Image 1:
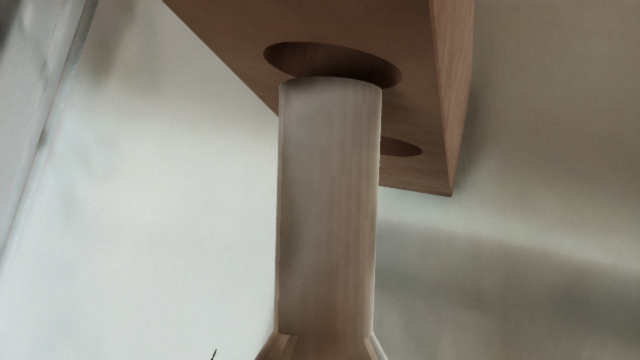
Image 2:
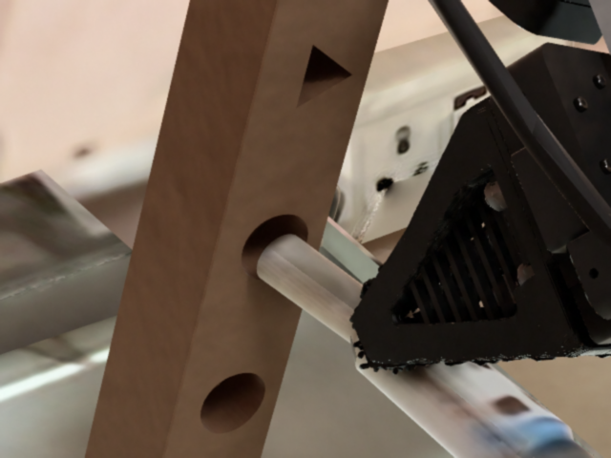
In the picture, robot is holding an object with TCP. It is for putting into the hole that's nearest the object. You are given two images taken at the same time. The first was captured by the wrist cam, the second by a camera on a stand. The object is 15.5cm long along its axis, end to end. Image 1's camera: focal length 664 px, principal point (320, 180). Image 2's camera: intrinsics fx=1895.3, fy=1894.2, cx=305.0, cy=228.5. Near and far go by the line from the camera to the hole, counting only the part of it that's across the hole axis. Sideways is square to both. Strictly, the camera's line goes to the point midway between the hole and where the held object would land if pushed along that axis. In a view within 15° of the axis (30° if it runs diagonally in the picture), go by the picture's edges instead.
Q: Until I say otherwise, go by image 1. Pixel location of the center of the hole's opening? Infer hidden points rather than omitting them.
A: (332, 67)
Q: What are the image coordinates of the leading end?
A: (330, 87)
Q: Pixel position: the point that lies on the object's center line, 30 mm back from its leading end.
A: (318, 271)
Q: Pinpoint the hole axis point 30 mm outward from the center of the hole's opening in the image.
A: (295, 250)
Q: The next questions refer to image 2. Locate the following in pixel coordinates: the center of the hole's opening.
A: (275, 246)
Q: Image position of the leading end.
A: (278, 256)
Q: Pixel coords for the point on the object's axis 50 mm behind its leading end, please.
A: (392, 349)
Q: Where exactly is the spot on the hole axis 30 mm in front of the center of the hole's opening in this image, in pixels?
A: (332, 299)
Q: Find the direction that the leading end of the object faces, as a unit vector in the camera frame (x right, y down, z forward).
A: [-0.64, -0.51, 0.58]
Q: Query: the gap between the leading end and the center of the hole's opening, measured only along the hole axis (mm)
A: 3 mm
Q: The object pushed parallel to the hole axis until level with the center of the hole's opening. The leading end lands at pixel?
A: (273, 251)
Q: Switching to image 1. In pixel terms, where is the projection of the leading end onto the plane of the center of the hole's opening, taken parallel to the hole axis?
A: (333, 71)
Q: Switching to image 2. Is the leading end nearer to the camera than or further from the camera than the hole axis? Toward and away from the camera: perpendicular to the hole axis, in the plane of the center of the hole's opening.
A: Further
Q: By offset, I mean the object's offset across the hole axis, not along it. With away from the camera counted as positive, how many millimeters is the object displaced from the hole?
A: 1 mm
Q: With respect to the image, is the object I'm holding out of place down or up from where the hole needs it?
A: down
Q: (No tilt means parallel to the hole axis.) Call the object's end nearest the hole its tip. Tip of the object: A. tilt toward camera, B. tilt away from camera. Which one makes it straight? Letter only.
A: B
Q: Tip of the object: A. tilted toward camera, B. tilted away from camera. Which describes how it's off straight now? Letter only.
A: A
